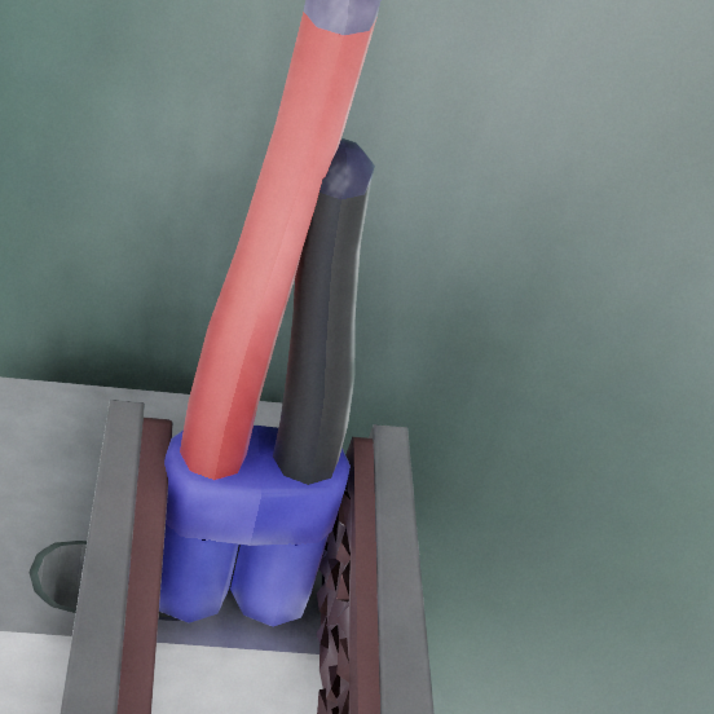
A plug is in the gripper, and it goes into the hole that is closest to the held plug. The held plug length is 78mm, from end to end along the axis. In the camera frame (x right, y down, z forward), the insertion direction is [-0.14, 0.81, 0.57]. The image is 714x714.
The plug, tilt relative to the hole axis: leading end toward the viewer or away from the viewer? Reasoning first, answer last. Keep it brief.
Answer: If it were straight, the plug would be seen about 46° from end-on
It's seen about 34° from end-on
Its back end leans 46 - 34 = 12° toward the viewer, so its leading end points away from the viewer
Answer: away
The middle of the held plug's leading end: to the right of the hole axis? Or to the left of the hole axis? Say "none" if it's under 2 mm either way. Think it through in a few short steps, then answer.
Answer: Leading end at [228, 593], hole at [125, 579]
Gap along the axis ≈ 1.6 mm
Pushed straight in, it lands at [226, 603]
Its miss has a component of 103.3 px to the right
Scale that way ≈ 8.99 px/mm
Offset = 103.3 / 8.99 = 11.5 mm
Answer: right
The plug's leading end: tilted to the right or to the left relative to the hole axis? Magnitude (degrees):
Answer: right, 1 degree
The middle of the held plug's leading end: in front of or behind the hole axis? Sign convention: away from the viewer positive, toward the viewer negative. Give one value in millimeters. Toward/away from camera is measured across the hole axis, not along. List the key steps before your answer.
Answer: Leading end at [228, 593], hole at [125, 579]
Gap along the axis ≈ 1.6 mm
Pushed straight in, it lands at [226, 603]
Its miss has a component of 3.1 px toward the viewer
Scale that way ≈ 6.38 px/mm
Offset = 3.1 / 6.38 = 0.5 mm
Answer: -0.5
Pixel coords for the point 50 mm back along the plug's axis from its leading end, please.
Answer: [301, 267]
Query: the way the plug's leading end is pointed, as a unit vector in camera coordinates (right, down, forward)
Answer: [-0.09, 0.68, 0.73]
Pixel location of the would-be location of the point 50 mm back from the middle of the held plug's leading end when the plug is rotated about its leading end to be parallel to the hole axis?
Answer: [319, 199]
